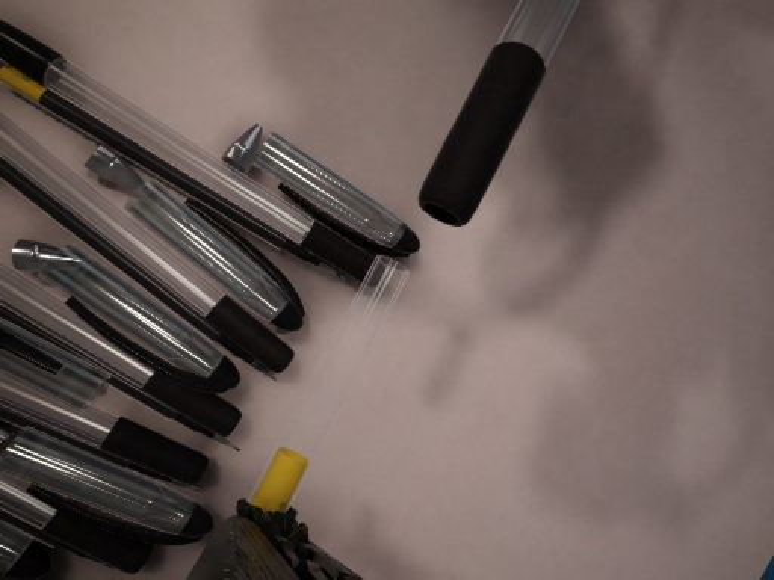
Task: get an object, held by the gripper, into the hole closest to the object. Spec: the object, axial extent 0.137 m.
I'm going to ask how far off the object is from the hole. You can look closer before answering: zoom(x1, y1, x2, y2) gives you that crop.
zoom(170, 180, 550, 560)
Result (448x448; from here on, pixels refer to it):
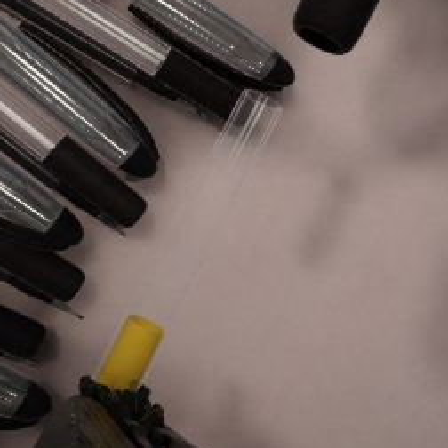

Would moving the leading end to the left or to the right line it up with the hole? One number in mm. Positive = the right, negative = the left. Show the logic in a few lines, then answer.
Leading end at (262, 99), hole at (319, 39)
Gap along the axis ≈ 10.9 mm
Pushed straight in, it lands at (300, 26)
Its miss has a component of 23.0 px to the left
Scale that way ≈ 7.55 px/mm
Offset = 23.0 / 7.55 = 3.0 mm
Answer: 3.0

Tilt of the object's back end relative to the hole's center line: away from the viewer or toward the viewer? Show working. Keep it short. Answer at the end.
Leading end at (262, 99)
30 mm back along its center line: (151, 316)
If it were straight, that would be at (155, 308)
The difference has a component of 11.3 px toward the viewer
At about 2.88 px/mm, that's 11.3 / 2.88 = 3.9 mm
Its back end leans asin(3.9 / 30) = 7° that way, so its leading end points away from the viewer
Answer: toward

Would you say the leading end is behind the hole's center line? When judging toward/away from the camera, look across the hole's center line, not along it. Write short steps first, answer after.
Leading end at (262, 99), hole at (319, 39)
Gap along the axis ≈ 10.9 mm
Pushed straight in, it lands at (300, 26)
Its miss has a component of 3.2 px toward the viewer
Scale that way ≈ 1.95 px/mm
Offset = 3.2 / 1.95 = 1.6 mm
Answer: no

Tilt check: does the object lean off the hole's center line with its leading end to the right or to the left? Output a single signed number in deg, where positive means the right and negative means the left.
0

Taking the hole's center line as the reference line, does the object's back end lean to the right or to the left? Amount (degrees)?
0°
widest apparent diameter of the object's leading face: 43 px
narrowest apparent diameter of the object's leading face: 10 px
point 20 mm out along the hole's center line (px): (251, 172)
